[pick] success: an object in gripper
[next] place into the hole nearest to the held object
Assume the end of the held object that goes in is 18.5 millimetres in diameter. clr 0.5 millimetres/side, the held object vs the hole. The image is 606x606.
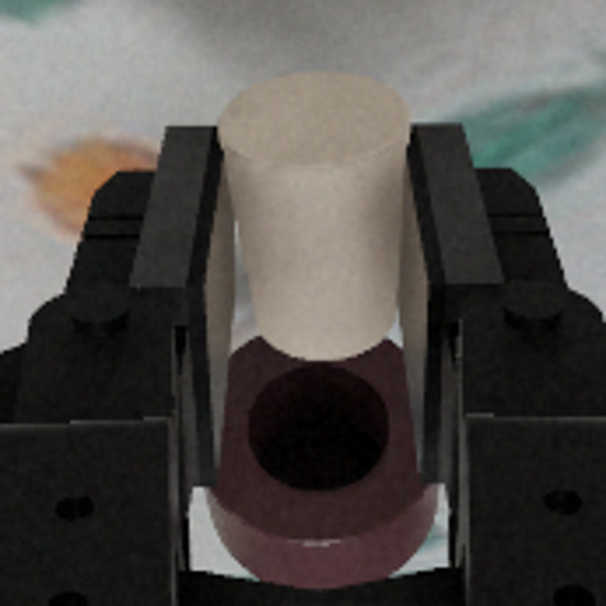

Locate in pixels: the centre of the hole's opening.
[318, 426]
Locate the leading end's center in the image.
[326, 318]
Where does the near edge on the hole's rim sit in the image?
[322, 491]
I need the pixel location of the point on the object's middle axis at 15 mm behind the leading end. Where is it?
[319, 209]
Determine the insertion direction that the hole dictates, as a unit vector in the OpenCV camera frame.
[-0.02, 0.53, 0.85]
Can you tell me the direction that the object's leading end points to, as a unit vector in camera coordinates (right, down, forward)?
[0.02, 0.79, 0.61]
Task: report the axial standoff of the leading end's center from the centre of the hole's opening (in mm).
36 mm
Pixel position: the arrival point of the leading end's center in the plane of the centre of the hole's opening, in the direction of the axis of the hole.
[334, 455]
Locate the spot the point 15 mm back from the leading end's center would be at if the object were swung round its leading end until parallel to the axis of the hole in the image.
[322, 244]
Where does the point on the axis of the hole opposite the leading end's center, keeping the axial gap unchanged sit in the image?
[308, 285]
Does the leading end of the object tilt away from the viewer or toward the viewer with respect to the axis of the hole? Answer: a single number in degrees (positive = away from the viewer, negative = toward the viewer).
-20.6
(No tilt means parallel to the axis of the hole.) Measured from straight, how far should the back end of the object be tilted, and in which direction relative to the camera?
20.6°, toward the camera
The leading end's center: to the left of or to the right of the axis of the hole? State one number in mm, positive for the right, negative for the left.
2
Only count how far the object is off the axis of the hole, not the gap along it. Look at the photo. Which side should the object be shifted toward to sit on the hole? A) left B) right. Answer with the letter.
A
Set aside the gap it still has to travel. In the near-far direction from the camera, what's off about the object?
It's too near the camera.
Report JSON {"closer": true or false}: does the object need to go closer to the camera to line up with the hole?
{"closer": false}
